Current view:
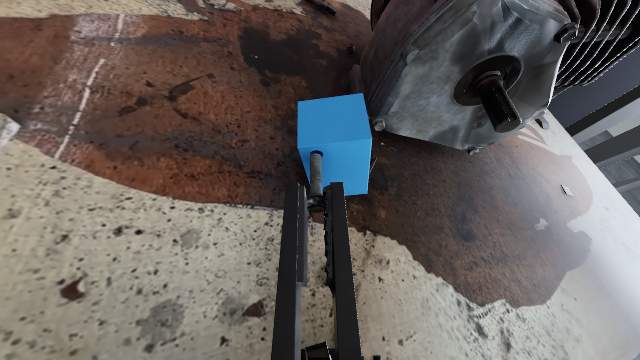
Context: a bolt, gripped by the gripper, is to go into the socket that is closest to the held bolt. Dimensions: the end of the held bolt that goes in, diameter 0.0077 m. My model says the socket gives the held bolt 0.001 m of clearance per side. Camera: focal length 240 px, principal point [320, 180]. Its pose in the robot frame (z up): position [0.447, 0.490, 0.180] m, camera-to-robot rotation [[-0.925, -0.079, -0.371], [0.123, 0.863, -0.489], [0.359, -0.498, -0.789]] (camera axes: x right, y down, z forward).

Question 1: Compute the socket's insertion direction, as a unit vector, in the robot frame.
[-0.08, -1.00, 0.00]
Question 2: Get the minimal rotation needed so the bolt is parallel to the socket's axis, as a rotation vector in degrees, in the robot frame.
[4, 0, 0]
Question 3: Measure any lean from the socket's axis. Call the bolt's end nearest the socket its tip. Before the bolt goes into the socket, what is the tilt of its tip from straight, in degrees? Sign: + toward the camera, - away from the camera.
+3°
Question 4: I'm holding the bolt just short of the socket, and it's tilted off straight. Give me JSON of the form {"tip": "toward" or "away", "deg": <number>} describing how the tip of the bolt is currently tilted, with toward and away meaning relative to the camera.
{"tip": "toward", "deg": 3}
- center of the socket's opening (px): [316, 154]
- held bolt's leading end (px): [315, 156]
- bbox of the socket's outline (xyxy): [308, 150, 323, 159]
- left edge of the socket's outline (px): [308, 155]
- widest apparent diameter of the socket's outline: 15 px
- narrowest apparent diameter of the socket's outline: 9 px
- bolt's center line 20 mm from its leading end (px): [315, 183]
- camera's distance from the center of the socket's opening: 16.1 cm
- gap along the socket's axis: 1.8 mm
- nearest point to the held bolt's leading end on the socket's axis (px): [316, 157]
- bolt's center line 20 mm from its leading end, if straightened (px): [316, 182]
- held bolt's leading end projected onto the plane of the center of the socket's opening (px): [315, 154]
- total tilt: 4°
